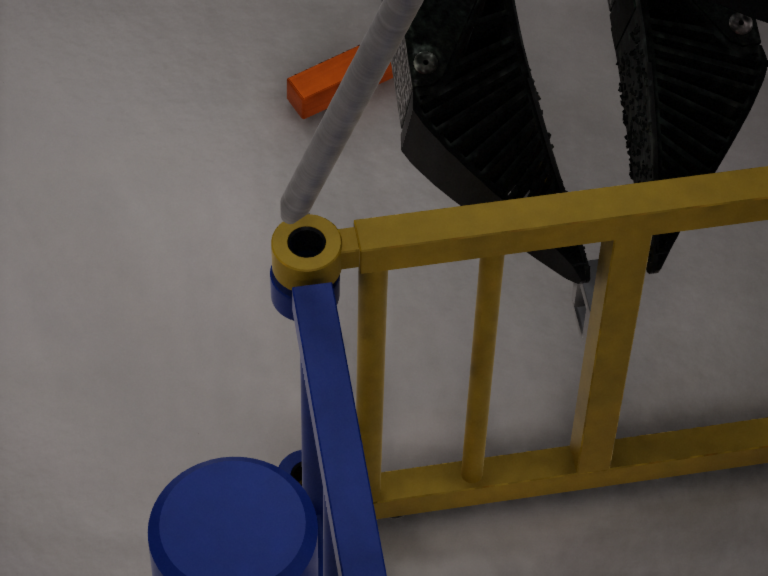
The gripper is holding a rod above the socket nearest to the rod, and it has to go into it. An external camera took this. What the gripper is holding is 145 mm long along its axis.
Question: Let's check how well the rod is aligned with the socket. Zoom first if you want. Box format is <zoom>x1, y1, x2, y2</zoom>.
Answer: <zoom>130, 110, 390, 370</zoom>
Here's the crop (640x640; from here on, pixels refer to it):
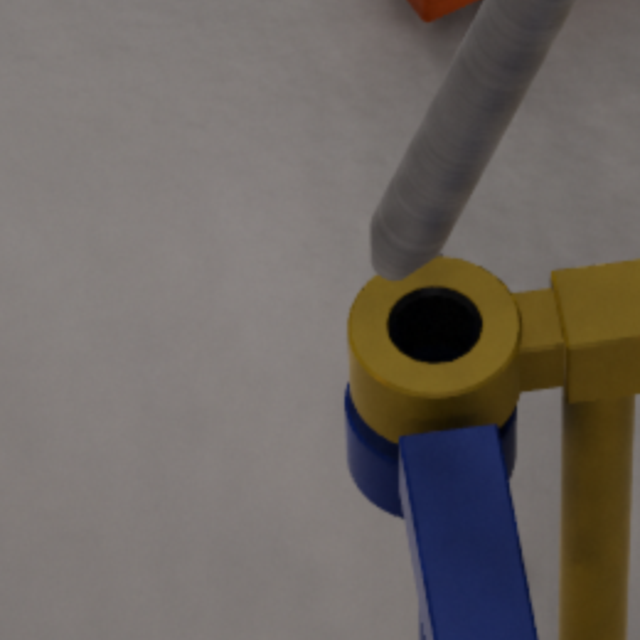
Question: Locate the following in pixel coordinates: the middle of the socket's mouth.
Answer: (434, 324)
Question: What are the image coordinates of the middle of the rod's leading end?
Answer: (391, 261)
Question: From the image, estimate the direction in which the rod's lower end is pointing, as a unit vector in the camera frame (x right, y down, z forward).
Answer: [-0.28, 0.45, 0.85]
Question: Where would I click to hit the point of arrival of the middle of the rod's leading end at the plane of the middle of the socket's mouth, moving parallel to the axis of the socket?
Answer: (393, 347)
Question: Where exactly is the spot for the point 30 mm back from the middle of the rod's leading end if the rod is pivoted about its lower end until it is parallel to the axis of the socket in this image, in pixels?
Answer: (386, 21)
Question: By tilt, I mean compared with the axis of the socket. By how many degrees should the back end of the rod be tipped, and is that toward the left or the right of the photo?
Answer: 15°, toward the left.
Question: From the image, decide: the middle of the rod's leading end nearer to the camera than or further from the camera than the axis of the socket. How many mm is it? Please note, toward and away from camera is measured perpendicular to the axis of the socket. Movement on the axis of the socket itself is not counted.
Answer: nearer, 2.2 mm
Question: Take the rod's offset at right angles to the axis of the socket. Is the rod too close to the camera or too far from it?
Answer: Too close
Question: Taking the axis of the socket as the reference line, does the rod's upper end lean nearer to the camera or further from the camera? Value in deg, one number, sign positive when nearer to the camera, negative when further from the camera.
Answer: 7
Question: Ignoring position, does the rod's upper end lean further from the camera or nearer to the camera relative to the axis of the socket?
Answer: nearer
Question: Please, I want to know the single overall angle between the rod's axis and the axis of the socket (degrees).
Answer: 17°
